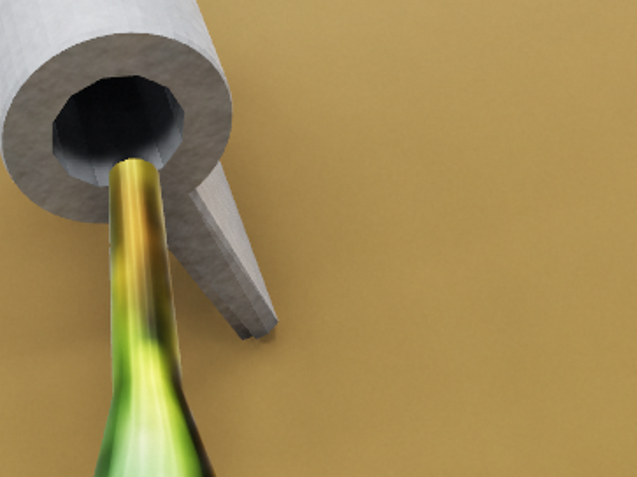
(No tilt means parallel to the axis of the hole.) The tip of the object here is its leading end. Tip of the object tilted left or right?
Right
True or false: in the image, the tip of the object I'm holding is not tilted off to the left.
True
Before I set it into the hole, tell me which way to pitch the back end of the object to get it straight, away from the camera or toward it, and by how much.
Toward the camera by 7°
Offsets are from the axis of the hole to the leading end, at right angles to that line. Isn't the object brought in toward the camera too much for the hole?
Yes
